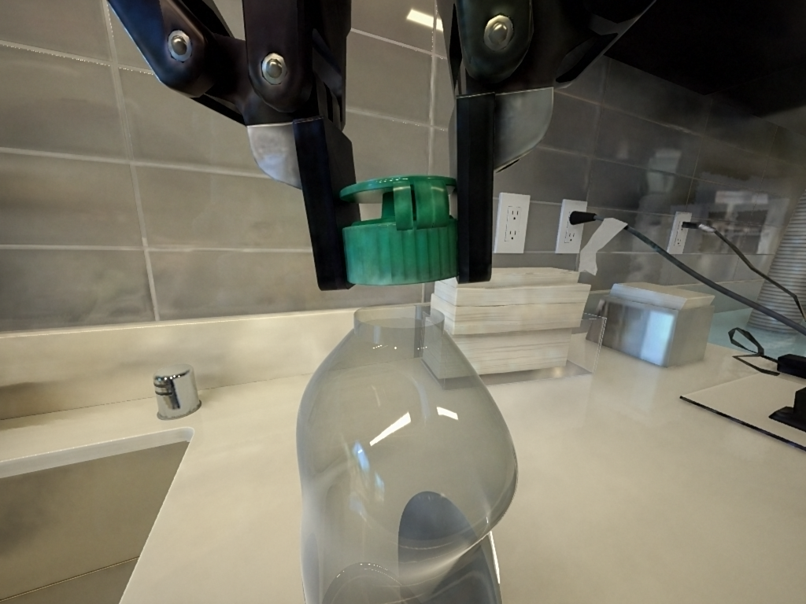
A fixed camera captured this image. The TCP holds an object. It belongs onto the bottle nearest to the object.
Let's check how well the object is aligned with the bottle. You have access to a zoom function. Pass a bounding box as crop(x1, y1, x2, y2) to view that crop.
crop(230, 140, 510, 420)
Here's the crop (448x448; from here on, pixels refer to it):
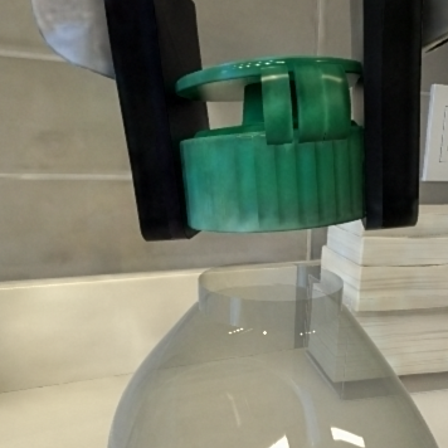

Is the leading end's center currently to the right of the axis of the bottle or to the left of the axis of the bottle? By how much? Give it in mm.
right, 1.4 mm

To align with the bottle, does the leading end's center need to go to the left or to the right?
left

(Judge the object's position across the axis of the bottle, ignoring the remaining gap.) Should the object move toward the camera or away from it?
toward

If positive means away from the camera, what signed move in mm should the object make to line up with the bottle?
-1.5 mm

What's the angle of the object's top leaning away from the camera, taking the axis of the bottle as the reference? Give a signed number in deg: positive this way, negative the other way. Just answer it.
-1

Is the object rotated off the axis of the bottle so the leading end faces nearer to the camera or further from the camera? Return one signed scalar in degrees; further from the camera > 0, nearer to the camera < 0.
1

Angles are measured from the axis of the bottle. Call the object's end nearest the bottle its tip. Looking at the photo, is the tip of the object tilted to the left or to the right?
To the right.

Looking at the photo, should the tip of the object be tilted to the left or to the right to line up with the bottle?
To the left.
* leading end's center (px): [281, 215]
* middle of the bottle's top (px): [270, 303]
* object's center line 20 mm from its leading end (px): [271, 82]
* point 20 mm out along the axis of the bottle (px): [273, 179]
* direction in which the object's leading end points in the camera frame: [0.08, 0.97, 0.24]
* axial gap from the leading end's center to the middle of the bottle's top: 14.3 mm
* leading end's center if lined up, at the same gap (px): [272, 216]
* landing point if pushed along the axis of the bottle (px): [279, 300]
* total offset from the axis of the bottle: 2.1 mm
